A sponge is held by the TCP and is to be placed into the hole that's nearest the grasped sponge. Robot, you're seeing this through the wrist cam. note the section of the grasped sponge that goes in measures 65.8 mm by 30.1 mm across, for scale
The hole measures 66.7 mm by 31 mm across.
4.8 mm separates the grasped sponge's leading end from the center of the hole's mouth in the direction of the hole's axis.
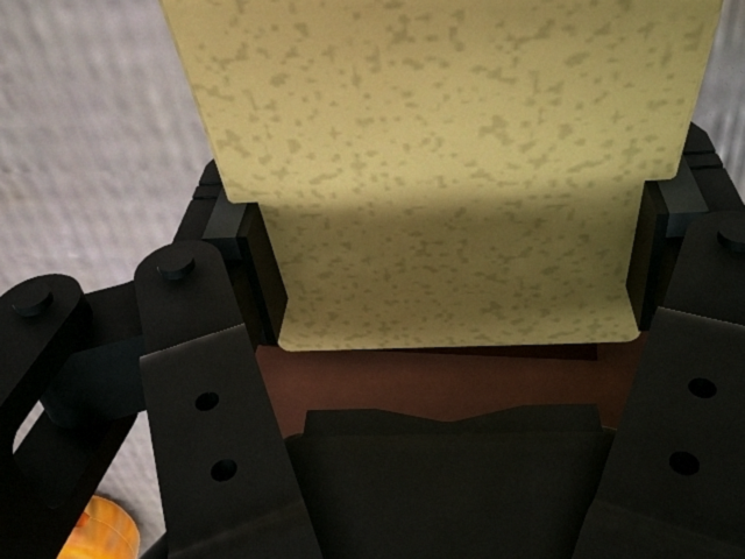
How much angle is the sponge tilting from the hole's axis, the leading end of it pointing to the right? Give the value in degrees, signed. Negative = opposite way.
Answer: 0
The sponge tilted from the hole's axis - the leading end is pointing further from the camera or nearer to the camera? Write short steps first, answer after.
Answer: If it were straight, the sponge would be seen about 49° from end-on
It's seen about 42° from end-on
Its back end leans 49 - 42 = 7° nearer to the camera, so its leading end points further from the camera
Answer: Further
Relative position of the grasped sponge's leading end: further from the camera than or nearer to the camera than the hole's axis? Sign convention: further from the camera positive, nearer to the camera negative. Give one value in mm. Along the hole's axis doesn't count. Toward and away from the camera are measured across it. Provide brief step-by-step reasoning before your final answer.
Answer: Leading end at [452, 288], hole at [433, 298]
Gap along the axis ≈ 4.8 mm
Pushed straight in, it lands at [453, 306]
Its miss has a component of 10.3 px nearer to the camera
Scale that way ≈ 3.33 px/mm
Offset = 10.3 / 3.33 = 3.1 mm
Answer: -3.1
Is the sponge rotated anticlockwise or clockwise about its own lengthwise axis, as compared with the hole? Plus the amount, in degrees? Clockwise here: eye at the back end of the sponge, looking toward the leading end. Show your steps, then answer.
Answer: Across its leading end, its midline runs from [290, 294] to [624, 282]
Matched to the hole, that would run from [293, 281] to [626, 296]
So it's rolled about 6° anticlockwise
Answer: Anticlockwise, 6°
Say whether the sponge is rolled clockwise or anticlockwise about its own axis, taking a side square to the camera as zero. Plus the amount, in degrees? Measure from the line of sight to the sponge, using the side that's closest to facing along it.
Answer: Clockwise, 2°
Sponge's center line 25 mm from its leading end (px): [445, 191]
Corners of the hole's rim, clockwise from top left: [296, 248], [601, 253], [608, 361], [255, 345]
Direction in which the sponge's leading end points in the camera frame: [0.12, 0.67, 0.73]
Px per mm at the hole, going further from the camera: 3.3
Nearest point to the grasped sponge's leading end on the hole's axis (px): [431, 280]
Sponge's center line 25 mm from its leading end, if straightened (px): [444, 180]
